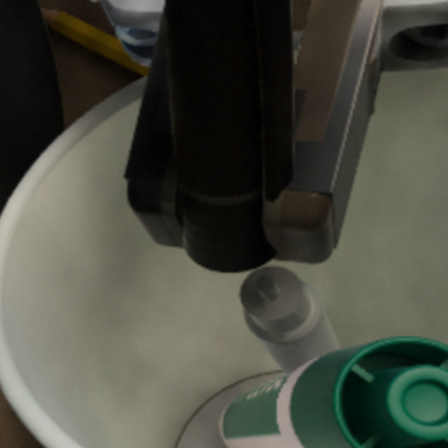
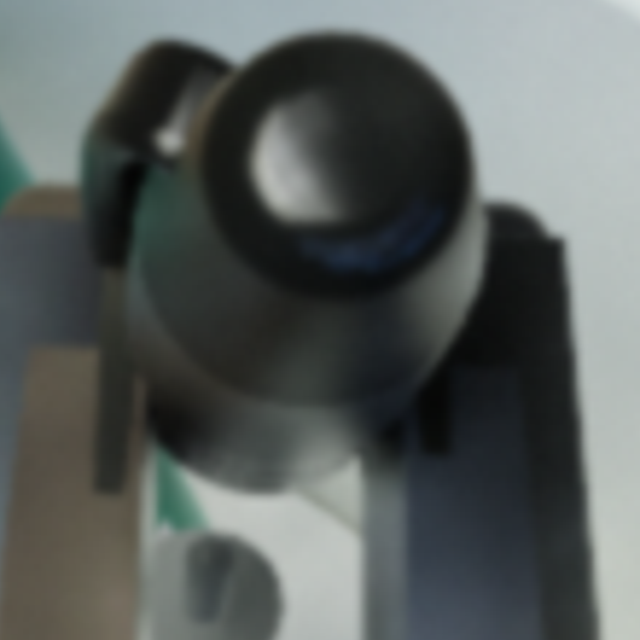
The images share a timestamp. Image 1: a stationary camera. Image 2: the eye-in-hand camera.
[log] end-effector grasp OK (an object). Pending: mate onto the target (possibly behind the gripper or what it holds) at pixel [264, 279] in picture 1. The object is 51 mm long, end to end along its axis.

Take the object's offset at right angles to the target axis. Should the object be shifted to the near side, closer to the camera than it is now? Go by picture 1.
No
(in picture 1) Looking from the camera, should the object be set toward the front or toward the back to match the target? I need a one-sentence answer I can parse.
It should be set toward the back.
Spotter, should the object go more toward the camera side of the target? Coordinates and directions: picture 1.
No
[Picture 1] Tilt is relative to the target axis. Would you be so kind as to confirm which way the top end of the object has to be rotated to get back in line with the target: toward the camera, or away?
Toward
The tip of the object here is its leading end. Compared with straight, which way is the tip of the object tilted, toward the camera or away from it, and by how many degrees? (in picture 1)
Toward the camera, 6°
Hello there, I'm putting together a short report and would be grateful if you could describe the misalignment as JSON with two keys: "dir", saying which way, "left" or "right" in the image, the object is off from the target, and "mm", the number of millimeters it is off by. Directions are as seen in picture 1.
{"dir": "left", "mm": 3.2}
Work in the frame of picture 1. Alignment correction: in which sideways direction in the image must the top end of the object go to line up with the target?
Left
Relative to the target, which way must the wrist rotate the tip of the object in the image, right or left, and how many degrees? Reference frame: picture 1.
Right, 4 degrees
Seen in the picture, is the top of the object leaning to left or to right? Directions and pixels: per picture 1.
right
